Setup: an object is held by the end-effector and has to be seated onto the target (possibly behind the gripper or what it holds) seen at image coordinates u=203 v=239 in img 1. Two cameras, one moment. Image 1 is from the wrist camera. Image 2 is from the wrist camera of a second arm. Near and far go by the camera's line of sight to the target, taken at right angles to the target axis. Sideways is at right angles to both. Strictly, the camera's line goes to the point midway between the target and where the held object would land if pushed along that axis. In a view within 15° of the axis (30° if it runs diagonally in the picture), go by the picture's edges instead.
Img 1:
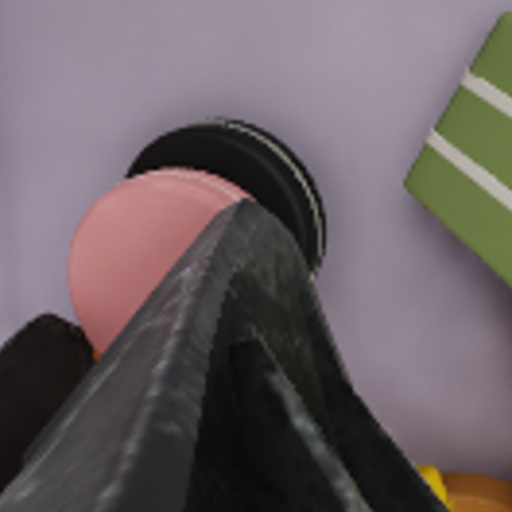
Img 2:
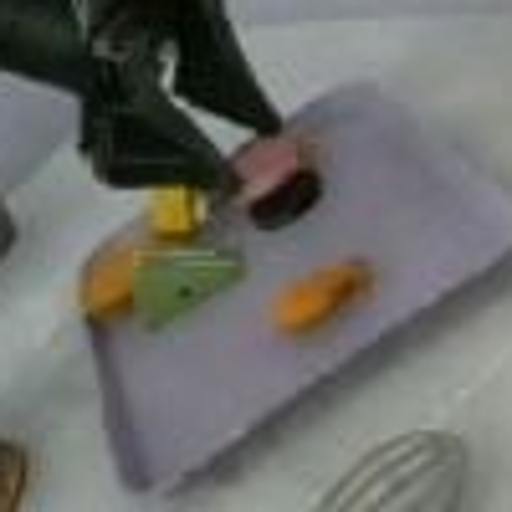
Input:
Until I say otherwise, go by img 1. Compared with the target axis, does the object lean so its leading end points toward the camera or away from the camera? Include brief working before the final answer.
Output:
If it were straight, the object would be seen about 40° from end-on
It's seen about 33° from end-on
Its rear end leans 40 - 33 = 7° toward the camera, so its leading end points away from the camera
Answer: Away
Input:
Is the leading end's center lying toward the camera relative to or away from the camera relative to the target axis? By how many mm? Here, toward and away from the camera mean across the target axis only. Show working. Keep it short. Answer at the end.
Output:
Img 1: leading end at [188, 279], target at [203, 239]
Img 2: leading end at [264, 176], target at [282, 191]
Let g be the gap along the axis, d the offset away from img 1's camera, and s the offset downward in img 1
s ≈ 4.7 mm
In img 1 it looks 6.9 mm out along the axis: 0.6 g + 0.8 d - 0.02 s = 6.9
In img 2 it looks 13.6 mm out along the axis: 0.92 g + 0.31 d + 0.24 s = 13.6
Solving: g = 14.2 mm, d = -1.9 mm
Answer: Toward, 1.9 mm
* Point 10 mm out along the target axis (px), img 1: [179, 257]
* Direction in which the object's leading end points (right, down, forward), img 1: [0.48, -0.39, 0.78]
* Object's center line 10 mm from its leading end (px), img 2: [256, 163]
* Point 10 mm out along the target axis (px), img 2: [275, 177]
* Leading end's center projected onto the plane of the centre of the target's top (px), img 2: [274, 195]
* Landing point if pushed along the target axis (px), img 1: [222, 253]
